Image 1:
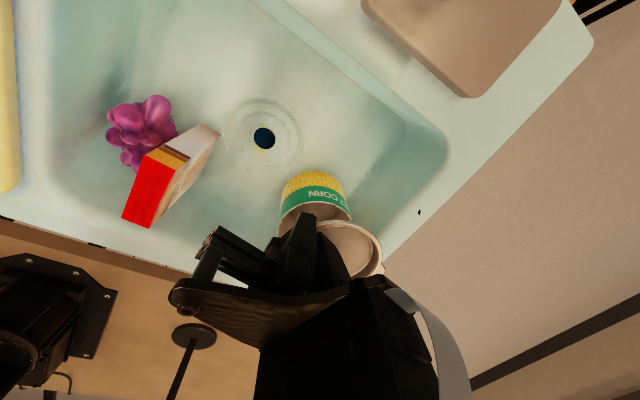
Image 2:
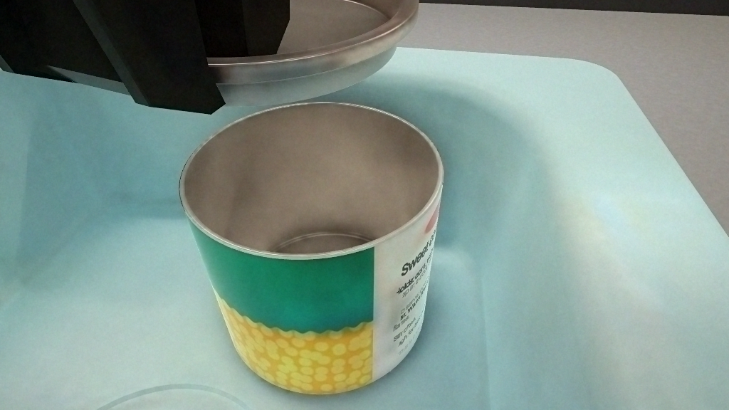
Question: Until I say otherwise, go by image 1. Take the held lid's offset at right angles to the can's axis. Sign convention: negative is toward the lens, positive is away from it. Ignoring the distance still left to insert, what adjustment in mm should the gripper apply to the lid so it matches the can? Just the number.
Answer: 4

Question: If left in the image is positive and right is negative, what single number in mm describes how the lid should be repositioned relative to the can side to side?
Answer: +11 mm

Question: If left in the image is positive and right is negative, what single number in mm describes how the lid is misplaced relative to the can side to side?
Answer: -11 mm
